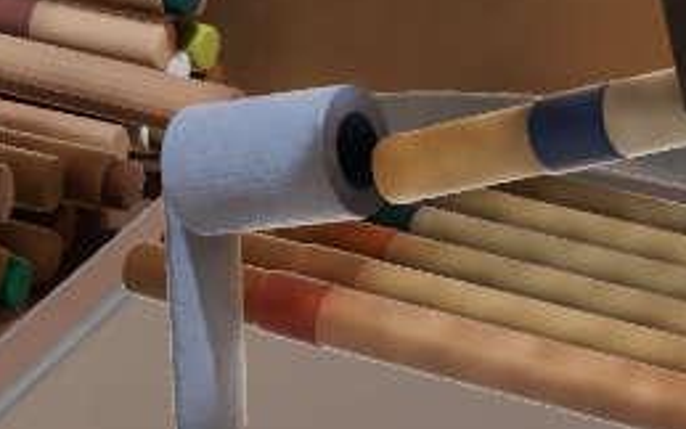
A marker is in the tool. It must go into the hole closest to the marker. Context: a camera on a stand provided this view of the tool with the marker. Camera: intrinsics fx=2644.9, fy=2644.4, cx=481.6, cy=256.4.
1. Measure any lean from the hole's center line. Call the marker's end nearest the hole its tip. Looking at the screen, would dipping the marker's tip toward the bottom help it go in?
No

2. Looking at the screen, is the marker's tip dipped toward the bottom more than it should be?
Yes

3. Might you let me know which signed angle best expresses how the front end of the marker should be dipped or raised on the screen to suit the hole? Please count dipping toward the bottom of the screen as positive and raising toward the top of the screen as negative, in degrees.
-5°

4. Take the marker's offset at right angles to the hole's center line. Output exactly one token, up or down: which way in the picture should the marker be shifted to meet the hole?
up

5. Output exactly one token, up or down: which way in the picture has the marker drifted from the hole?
down

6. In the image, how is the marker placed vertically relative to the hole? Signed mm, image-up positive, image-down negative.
-3.5 mm
